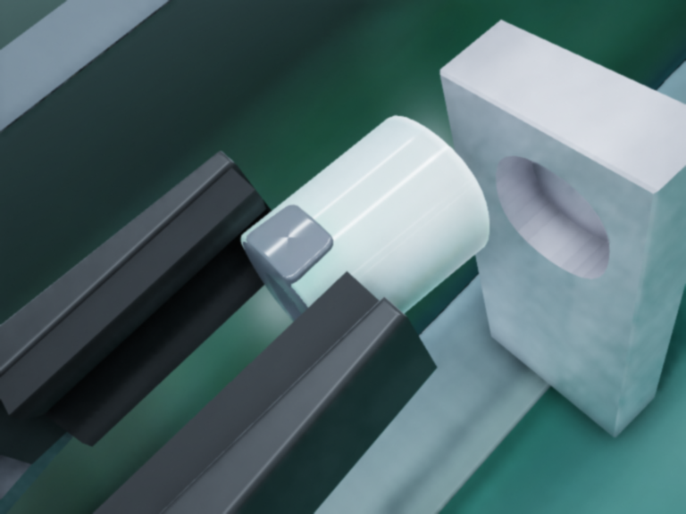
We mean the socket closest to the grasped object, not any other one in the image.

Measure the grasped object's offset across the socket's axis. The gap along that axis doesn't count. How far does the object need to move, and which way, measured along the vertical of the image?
19.4 mm toward the bottom
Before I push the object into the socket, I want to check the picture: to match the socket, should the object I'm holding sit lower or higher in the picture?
lower
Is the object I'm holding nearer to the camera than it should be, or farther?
It's nearer than it should be.
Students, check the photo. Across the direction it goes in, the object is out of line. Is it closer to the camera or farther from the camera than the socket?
Closer
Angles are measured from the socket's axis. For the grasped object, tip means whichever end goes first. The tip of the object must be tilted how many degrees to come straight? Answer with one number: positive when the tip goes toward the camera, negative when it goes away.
+2°
